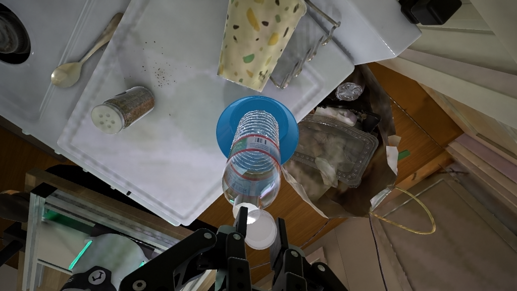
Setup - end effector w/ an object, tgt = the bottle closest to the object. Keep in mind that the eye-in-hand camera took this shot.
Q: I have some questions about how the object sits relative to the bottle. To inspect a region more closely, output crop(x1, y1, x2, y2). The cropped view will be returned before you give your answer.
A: crop(210, 180, 310, 280)
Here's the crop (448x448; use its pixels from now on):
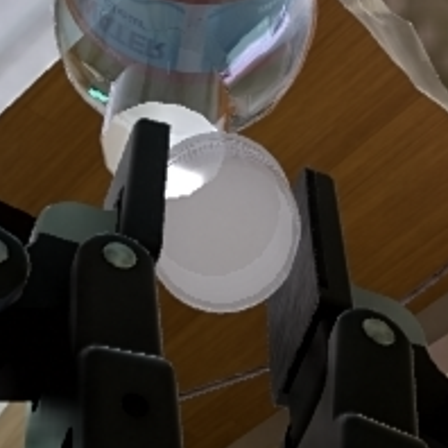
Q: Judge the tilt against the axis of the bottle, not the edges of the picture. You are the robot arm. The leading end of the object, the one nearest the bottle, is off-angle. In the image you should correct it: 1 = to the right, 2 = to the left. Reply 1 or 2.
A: 1
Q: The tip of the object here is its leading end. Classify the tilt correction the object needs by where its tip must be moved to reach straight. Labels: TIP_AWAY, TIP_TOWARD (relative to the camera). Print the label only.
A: TIP_TOWARD
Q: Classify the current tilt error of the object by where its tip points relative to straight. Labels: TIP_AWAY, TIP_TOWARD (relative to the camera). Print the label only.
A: TIP_AWAY
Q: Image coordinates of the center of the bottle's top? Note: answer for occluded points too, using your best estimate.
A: [162, 151]
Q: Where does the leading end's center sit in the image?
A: [215, 209]
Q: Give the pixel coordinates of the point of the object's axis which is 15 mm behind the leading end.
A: [225, 235]
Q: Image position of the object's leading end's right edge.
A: [291, 216]
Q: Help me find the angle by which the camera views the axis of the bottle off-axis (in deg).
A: 44°
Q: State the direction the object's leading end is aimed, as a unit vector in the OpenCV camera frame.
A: [-0.12, 0.04, 0.99]
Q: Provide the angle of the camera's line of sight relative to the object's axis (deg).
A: 18°
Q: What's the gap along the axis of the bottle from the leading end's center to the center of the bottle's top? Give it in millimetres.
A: 14.1 mm
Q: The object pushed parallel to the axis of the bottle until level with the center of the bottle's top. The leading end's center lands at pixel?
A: [220, 154]
